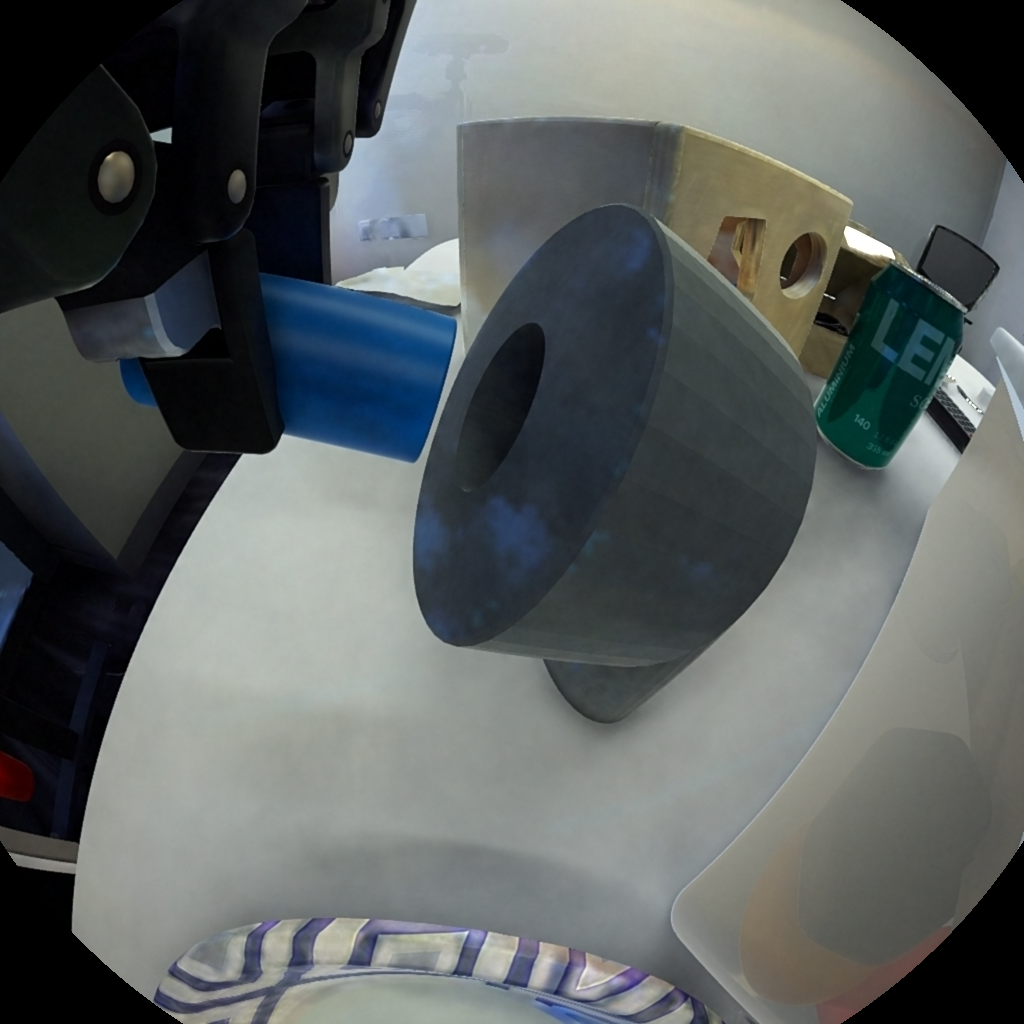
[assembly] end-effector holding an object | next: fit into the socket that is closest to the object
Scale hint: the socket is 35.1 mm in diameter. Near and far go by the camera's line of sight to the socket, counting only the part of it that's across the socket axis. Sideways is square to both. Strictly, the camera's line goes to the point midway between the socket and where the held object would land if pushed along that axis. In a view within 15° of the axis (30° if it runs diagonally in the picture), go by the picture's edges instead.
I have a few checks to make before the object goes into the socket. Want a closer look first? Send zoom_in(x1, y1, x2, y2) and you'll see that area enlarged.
zoom_in(150, 170, 640, 660)
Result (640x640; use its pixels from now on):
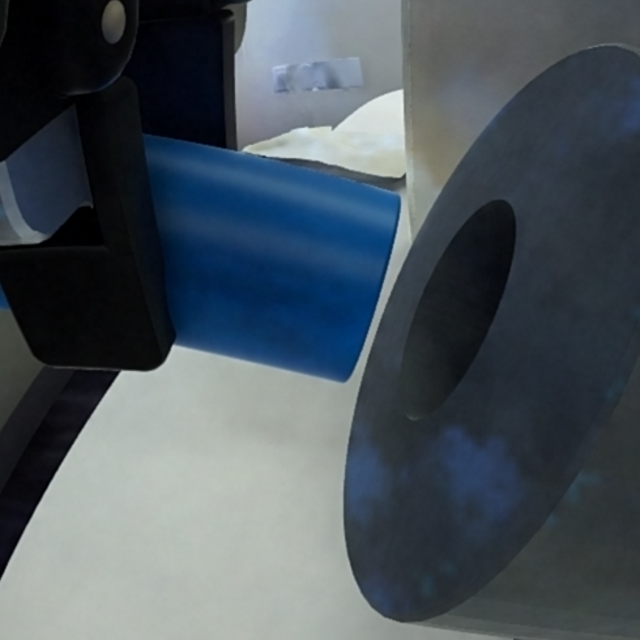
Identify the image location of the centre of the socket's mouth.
(449, 306)
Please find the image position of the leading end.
(370, 288)
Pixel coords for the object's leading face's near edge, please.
(380, 295)
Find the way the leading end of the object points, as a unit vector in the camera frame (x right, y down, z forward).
[0.92, 0.20, 0.34]
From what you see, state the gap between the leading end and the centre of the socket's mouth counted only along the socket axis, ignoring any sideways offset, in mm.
11 mm
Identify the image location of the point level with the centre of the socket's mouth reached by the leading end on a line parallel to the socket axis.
(437, 315)
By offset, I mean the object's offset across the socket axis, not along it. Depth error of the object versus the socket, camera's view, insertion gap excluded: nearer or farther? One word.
farther
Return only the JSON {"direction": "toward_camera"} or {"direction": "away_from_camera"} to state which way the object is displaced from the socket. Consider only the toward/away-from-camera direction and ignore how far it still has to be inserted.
{"direction": "away_from_camera"}
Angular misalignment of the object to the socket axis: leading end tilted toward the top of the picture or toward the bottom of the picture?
Up
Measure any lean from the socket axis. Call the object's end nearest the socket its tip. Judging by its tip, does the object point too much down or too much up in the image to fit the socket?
up
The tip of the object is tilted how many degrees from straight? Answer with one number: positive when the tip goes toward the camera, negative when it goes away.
+4°
